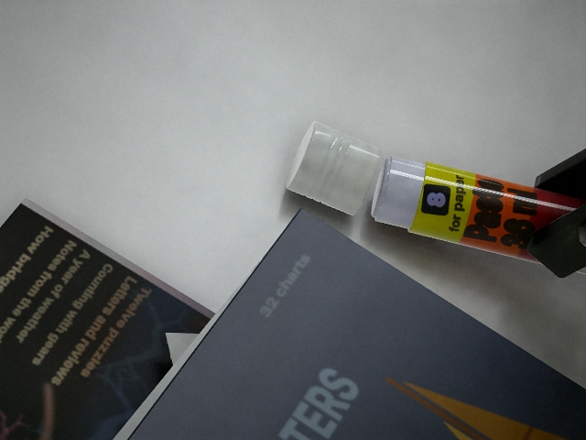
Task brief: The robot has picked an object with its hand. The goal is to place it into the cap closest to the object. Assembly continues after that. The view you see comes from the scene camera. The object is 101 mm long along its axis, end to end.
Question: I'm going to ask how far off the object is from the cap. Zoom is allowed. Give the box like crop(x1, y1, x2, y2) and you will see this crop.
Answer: crop(296, 100, 586, 390)
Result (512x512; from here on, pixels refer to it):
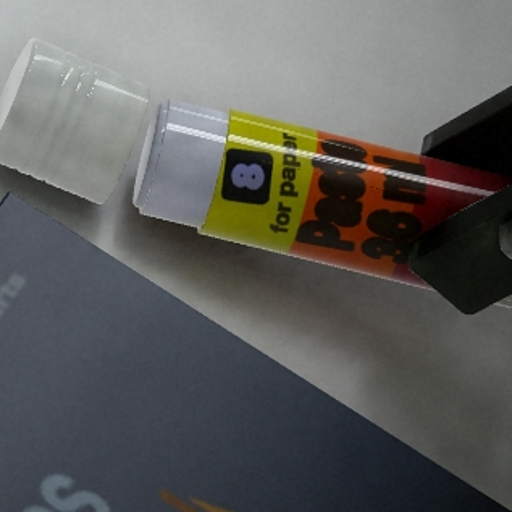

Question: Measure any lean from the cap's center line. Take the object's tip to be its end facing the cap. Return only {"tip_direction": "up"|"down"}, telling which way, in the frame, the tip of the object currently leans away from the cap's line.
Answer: {"tip_direction": "down"}

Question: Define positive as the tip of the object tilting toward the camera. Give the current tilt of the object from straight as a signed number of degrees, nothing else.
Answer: -4

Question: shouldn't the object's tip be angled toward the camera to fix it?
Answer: yes

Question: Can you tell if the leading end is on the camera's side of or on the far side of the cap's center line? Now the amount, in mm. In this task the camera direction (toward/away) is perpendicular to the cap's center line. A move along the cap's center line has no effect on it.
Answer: Can't tell exactly from this view: somewhere between 3.0 mm to the camera's side and 7.0 mm to the far side. I'd look again from closer, or from another side.
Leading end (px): (145, 154)
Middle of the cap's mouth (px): (124, 145)
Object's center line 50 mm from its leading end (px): (358, 206)
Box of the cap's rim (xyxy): [99, 91, 148, 199]
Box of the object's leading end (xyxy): [132, 101, 158, 206]
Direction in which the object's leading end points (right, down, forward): [-0.97, -0.24, -0.04]
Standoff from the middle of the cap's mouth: 5.3 mm
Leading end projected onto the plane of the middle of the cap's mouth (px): (123, 145)
